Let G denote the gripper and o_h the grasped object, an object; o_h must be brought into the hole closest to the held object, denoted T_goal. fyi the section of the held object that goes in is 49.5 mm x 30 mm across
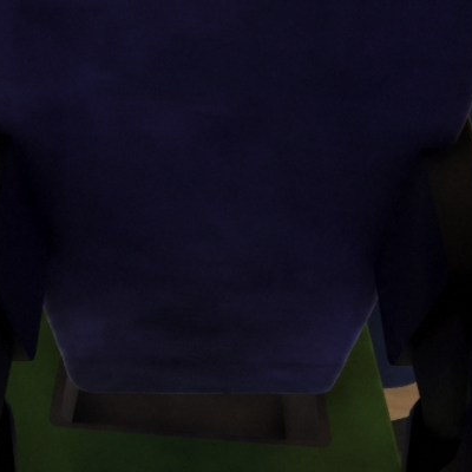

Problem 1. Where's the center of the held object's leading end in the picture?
[204, 327]

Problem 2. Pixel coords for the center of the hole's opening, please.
[195, 365]

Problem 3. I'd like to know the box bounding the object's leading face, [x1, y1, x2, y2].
[82, 264, 321, 397]

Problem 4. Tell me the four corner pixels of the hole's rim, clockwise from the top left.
[83, 298], [304, 319], [322, 441], [56, 422]

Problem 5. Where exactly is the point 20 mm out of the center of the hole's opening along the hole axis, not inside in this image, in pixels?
[207, 301]

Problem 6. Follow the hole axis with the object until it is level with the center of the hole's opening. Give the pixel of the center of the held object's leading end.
[195, 372]

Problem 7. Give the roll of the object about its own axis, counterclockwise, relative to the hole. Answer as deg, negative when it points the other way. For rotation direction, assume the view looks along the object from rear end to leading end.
1

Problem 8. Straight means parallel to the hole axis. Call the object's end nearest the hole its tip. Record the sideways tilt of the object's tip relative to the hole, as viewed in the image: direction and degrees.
Right, 4°

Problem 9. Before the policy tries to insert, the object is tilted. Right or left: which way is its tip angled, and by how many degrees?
Right, 4 degrees

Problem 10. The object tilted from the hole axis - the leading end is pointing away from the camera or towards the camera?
Away

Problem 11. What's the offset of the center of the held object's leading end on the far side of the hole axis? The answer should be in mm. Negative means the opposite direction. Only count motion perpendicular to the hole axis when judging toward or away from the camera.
-2
